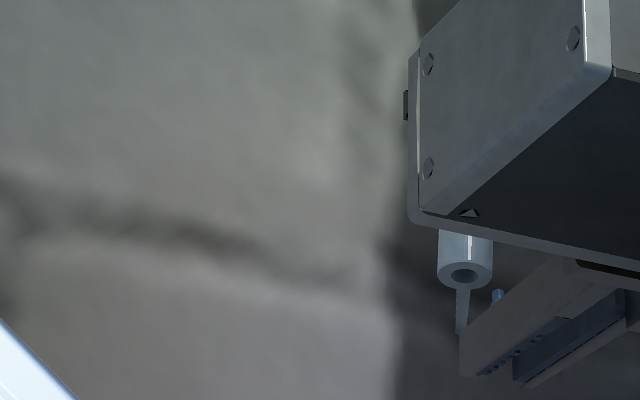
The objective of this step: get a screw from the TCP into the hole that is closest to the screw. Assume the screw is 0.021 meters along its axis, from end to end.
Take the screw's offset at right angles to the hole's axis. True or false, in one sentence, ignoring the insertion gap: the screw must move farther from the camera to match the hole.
False, it must not move farther from the camera.

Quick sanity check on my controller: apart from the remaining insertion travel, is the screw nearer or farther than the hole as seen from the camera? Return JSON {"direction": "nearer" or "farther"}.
{"direction": "farther"}

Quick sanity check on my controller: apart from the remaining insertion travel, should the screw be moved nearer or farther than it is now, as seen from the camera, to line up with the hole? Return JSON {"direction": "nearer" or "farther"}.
{"direction": "nearer"}

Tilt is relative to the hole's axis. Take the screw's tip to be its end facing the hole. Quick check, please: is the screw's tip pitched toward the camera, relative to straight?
No

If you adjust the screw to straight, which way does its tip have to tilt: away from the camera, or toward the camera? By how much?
Toward the camera, 9 degrees

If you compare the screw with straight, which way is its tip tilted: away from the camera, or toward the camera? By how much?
Away from the camera, 9 degrees

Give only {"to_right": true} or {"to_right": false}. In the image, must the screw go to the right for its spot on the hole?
{"to_right": false}

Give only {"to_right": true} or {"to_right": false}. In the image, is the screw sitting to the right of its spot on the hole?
{"to_right": true}

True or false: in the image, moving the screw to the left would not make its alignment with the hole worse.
True
